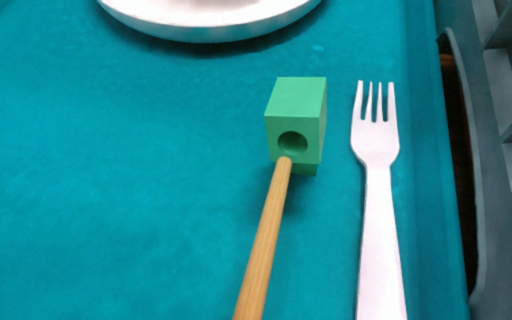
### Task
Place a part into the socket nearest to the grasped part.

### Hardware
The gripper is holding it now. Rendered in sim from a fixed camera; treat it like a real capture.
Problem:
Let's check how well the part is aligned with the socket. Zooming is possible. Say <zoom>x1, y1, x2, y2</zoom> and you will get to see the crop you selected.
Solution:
<zoom>230, 120, 370, 260</zoom>
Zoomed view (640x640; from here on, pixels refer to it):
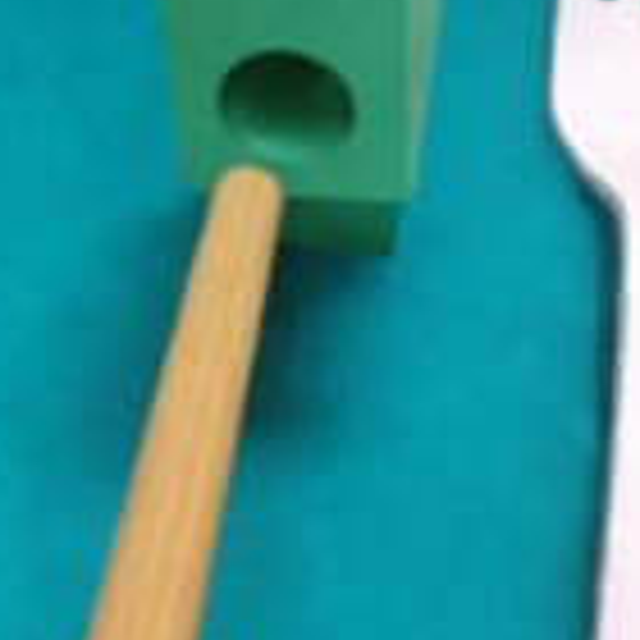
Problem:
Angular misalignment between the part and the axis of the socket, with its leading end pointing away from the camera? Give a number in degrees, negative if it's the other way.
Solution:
2.0
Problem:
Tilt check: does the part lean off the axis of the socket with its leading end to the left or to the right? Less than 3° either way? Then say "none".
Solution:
none
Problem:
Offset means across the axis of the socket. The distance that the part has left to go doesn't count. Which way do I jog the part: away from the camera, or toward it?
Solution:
away
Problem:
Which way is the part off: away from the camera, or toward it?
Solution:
toward
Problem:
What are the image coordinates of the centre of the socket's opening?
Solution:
[285, 107]
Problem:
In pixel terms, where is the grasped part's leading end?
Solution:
[250, 188]
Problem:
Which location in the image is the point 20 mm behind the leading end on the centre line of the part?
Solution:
[203, 381]
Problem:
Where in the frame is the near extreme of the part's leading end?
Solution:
[257, 161]
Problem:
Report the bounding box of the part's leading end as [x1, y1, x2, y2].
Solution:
[216, 160, 285, 215]
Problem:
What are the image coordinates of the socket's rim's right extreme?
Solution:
[354, 124]
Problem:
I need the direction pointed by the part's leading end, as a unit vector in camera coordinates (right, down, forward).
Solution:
[0.20, -0.62, 0.76]
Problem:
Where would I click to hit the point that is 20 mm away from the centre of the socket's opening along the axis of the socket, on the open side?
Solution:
[241, 283]
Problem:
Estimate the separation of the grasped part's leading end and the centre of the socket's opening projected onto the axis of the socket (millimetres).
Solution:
11.9 mm
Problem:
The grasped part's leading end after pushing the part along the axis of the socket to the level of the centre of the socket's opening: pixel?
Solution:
[276, 88]
